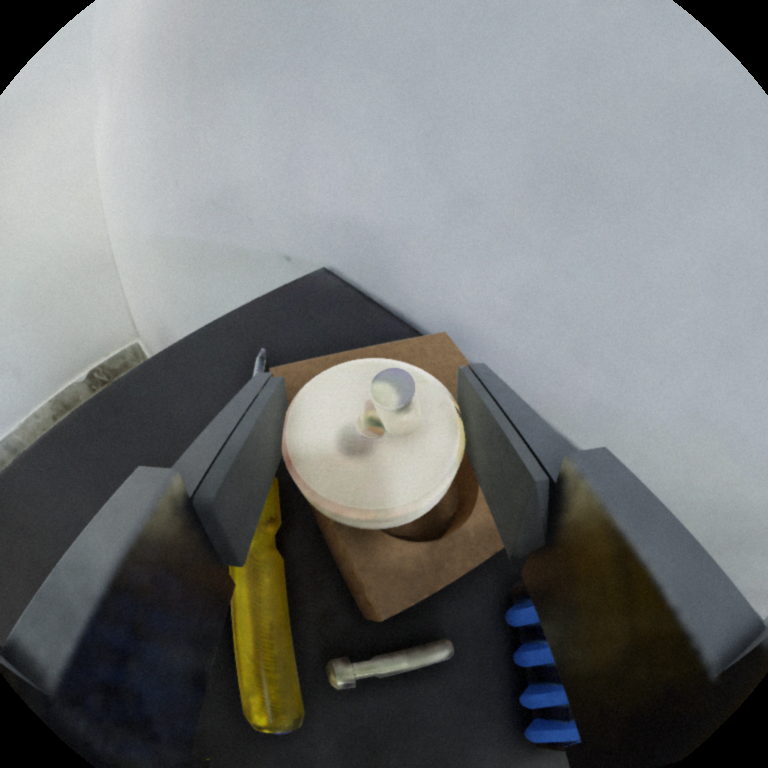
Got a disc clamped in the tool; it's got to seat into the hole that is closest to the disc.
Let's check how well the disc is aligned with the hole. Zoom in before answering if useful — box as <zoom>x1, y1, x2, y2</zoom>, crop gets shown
<zoom>170, 240, 580, 650</zoom>
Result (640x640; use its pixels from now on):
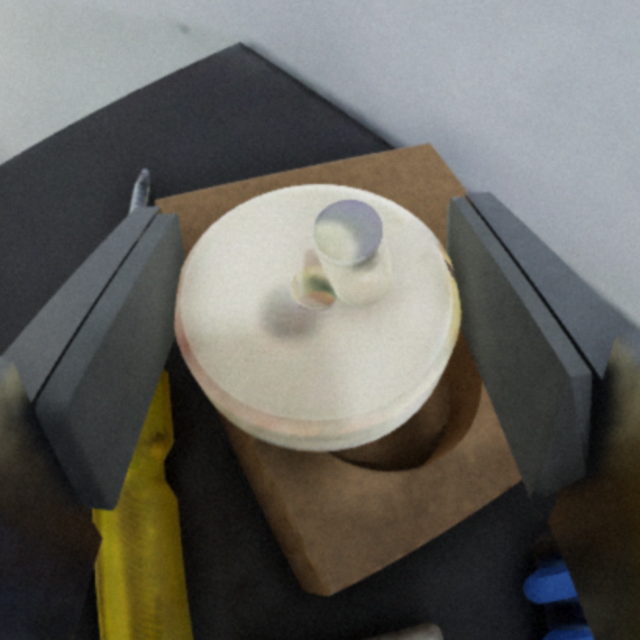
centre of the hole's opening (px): [384, 364]
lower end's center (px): [318, 327]
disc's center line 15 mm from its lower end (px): [315, 276]
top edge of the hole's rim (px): [379, 272]
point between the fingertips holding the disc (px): [314, 248]
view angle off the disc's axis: 27°
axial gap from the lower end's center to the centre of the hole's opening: 16.4 mm
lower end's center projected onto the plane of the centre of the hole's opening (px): [299, 365]

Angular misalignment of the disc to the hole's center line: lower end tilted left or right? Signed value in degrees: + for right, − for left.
+14

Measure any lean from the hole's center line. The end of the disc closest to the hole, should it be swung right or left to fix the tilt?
It should be swung left.

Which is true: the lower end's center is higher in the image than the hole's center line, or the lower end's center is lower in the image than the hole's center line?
lower

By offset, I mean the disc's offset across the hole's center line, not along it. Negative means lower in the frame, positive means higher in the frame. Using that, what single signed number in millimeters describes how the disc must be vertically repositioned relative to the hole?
+2.0 mm
